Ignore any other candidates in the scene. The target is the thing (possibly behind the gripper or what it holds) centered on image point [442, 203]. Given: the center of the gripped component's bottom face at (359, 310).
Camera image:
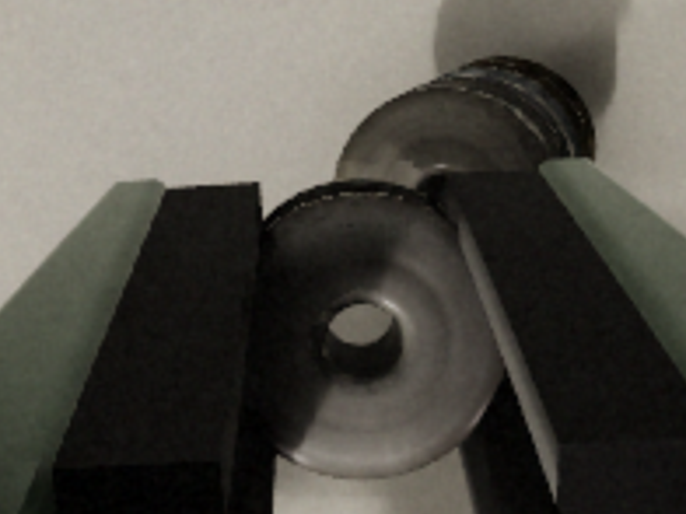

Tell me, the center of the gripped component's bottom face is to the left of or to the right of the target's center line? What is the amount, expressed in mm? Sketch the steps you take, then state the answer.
Leading end at (359, 310), target at (442, 203)
Gap along the axis ≈ 18.4 mm
Pushed straight on, it lands at (405, 259)
Its miss has a component of 35.3 px left
Scale that way ≈ 10.32 px/mm
Offset = 35.3 / 10.32 = 3.4 mm
Answer: 3.4 mm left
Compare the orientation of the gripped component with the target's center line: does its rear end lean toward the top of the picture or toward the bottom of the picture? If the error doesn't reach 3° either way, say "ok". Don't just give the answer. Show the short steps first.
Leading end at (359, 310)
10 mm back along its center line: (363, 337)
If it were straight, that would be at (327, 345)
The difference has a component of 9.9 px toward the top of the picture
At about 12.65 px/mm, that's 9.9 / 12.65 = 0.8 mm
Its rear end leans asin(0.8 / 10) = 5° that way, so its leading end points toward the bottom of the picture
Answer: Up
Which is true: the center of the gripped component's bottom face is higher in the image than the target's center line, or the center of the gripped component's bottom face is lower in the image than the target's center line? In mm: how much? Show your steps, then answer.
Leading end at (359, 310), target at (442, 203)
Gap along the axis ≈ 18.4 mm
Pushed straight on, it lands at (405, 259)
Its miss has a component of 58.0 px toward the bottom of the picture
Scale that way ≈ 10.2 px/mm
Offset = 58.0 / 10.2 = 5.7 mm
Answer: 5.7 mm lower
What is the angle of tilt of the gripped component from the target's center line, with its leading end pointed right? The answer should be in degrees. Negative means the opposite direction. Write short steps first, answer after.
Leading end at (359, 310)
10 mm back along its center line: (363, 337)
If it were straight, that would be at (327, 345)
The difference has a component of 34.9 px right
At about 12.92 px/mm, that's 34.9 / 12.92 = 2.7 mm
Its rear end leans asin(2.7 / 10) = 16° that way, so its leading end points left
Answer: -16
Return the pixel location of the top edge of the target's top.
(446, 87)
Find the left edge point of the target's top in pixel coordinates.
(329, 196)
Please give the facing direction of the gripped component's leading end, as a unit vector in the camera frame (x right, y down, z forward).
[0.03, -0.31, 0.95]
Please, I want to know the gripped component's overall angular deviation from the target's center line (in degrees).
16
